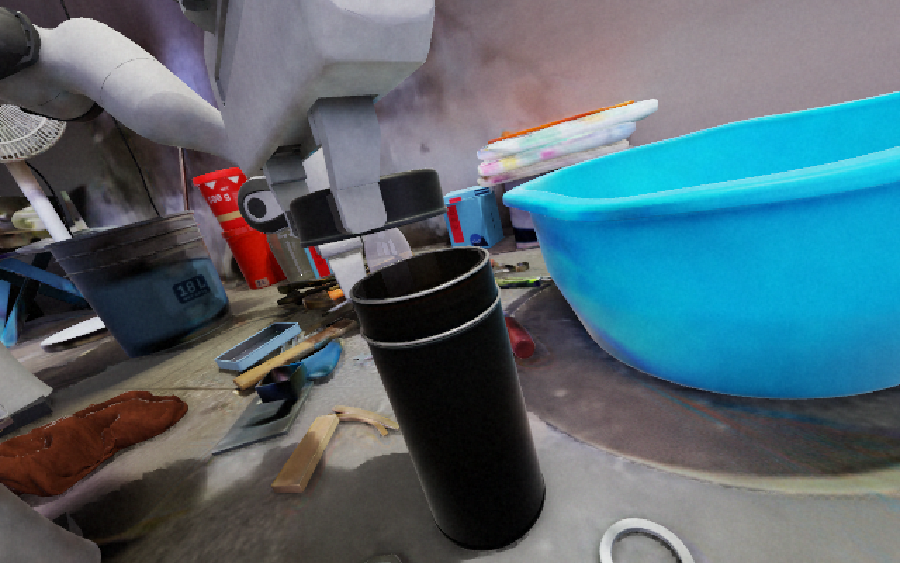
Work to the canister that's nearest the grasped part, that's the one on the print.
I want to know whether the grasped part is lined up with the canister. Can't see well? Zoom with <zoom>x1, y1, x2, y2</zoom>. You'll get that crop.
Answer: <zoom>200, 60, 530, 390</zoom>
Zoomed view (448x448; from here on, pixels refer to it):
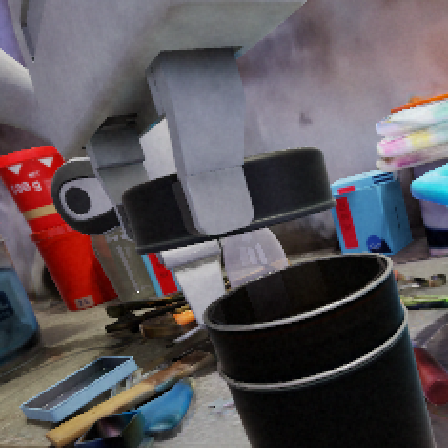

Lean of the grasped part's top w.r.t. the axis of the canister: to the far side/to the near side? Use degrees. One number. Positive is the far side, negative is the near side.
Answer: 5

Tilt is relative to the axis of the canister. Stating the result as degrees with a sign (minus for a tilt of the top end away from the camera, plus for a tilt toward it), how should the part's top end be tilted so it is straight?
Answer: +5°

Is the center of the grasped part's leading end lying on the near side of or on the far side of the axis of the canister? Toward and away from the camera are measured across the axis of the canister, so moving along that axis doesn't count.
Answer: far side

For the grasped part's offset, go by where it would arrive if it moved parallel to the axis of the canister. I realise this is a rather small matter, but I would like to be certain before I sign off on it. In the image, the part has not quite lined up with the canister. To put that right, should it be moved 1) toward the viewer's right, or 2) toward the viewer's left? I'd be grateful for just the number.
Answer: 1

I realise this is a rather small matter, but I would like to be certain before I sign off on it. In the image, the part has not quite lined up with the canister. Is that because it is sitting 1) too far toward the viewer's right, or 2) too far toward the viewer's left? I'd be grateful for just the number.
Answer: 2
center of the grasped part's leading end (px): (240, 228)
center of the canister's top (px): (297, 284)
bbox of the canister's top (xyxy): [202, 251, 392, 328]
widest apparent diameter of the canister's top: 198 px
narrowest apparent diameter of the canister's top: 53 px
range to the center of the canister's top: 20.0 cm
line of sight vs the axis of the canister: 75 degrees

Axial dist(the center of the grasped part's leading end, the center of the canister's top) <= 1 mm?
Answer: no
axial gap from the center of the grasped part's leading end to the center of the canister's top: 26.6 mm
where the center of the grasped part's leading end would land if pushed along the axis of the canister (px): (259, 287)
